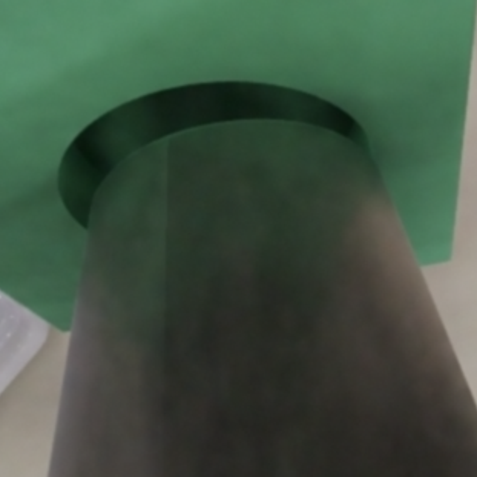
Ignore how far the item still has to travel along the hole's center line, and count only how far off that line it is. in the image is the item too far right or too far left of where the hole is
too far right
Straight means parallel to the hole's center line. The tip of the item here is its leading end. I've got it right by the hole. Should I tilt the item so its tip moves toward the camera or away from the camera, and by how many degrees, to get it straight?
Tip away from the camera, 3°
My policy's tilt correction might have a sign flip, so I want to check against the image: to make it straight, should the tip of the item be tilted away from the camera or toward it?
The tip should be tilted away from the camera.
